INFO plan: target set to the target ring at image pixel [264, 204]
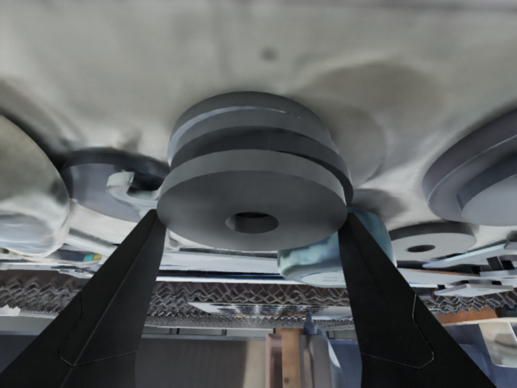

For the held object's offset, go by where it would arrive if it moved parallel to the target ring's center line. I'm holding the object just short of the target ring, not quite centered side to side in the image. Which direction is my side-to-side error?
Leftward.
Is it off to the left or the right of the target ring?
left
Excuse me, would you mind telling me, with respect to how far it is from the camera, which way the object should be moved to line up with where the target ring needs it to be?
Farther from the camera
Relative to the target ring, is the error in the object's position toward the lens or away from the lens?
Toward the lens
